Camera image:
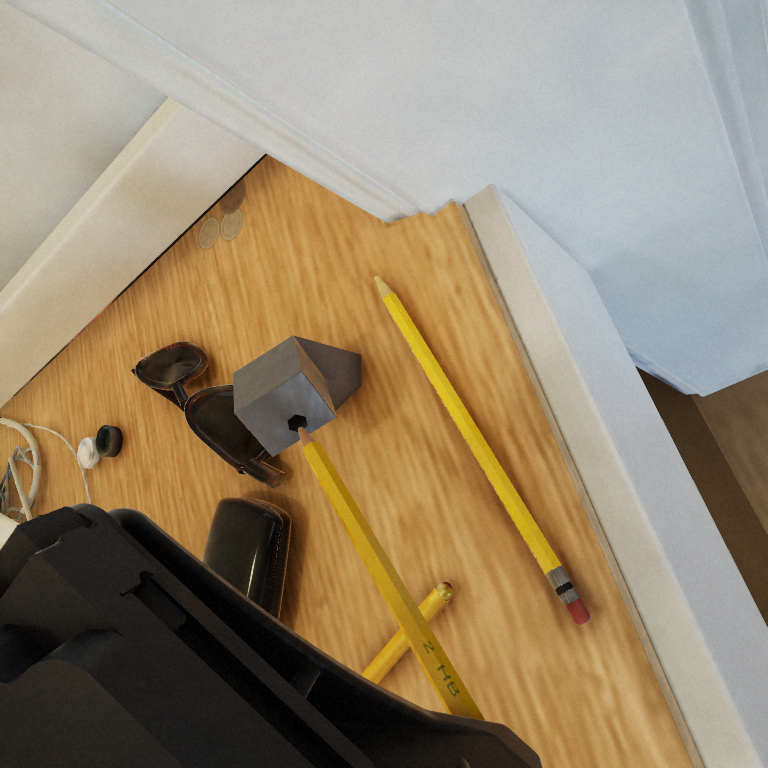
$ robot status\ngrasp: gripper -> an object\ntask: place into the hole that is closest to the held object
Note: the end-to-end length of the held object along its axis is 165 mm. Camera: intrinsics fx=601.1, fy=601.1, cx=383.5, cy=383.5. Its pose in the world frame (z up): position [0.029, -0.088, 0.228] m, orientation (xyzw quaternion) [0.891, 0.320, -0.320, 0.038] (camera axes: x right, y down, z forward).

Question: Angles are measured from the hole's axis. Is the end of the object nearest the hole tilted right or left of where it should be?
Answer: left

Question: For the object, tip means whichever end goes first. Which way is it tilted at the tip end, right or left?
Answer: left

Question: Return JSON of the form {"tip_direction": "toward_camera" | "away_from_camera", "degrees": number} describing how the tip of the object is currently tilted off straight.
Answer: {"tip_direction": "toward_camera", "degrees": 10}

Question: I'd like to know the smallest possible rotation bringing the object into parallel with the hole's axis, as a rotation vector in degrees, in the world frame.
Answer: [0, -16, 0]

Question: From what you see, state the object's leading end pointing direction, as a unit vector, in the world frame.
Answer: [-0.97, -0.01, -0.23]

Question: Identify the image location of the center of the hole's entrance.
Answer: [297, 423]

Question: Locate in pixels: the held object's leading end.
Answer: [298, 426]

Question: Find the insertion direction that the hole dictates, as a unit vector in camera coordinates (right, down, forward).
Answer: [-0.23, -0.46, 0.86]

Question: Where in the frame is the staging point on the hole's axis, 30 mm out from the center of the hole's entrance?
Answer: [306, 466]

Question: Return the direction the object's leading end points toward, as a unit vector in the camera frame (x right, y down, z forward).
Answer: [-0.44, -0.54, 0.71]

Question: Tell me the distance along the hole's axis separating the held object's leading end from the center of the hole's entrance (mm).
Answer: 2.2 mm

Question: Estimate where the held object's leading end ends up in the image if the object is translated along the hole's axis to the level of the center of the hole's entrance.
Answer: [298, 423]
